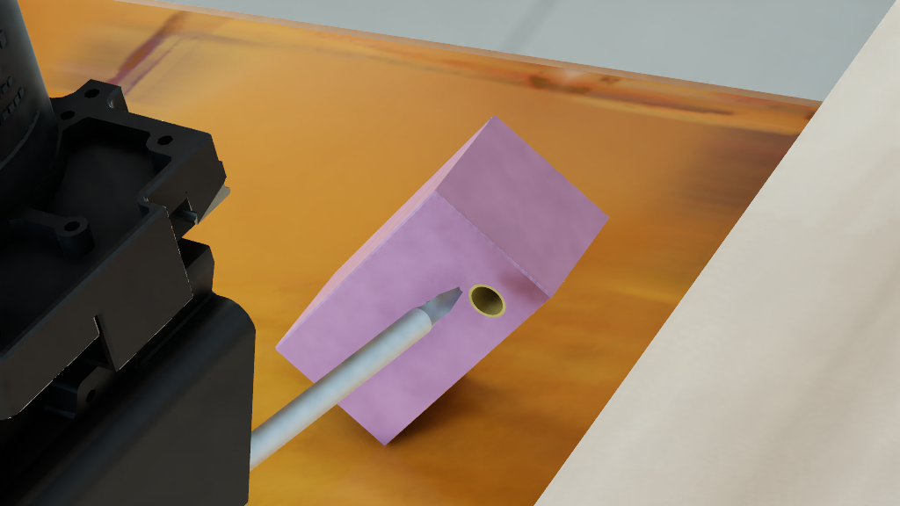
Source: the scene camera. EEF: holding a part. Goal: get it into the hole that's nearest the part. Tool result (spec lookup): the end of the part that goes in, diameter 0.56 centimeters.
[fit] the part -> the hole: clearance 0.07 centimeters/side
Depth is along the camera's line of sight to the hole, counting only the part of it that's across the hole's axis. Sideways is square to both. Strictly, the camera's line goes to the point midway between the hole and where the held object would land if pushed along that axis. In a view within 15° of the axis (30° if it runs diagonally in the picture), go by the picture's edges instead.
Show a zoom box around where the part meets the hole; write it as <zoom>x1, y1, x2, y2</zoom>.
<zoom>330, 190, 580, 440</zoom>
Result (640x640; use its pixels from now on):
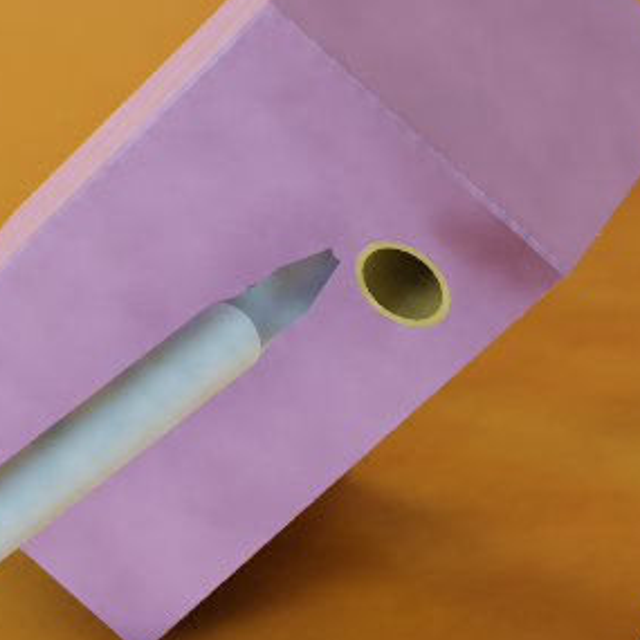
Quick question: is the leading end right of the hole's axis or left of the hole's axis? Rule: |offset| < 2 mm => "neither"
Left
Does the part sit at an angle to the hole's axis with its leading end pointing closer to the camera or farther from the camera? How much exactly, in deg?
Farther, 1°
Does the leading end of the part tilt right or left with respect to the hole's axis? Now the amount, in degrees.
Right, 11°
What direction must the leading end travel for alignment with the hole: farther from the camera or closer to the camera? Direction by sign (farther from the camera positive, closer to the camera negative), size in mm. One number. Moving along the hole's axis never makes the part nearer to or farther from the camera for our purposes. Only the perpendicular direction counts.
6.2
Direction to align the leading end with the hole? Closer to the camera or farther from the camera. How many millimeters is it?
Farther, 6.2 mm
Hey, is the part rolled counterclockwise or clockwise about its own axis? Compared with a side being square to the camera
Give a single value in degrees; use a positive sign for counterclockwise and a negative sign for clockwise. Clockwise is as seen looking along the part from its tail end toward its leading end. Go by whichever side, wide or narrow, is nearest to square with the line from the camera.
-4
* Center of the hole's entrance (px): [402, 284]
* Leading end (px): [331, 257]
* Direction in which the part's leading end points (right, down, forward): [0.58, -0.44, 0.68]
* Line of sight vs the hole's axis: 47°
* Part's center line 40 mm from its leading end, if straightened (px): [88, 578]
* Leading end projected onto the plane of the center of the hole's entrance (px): [377, 196]
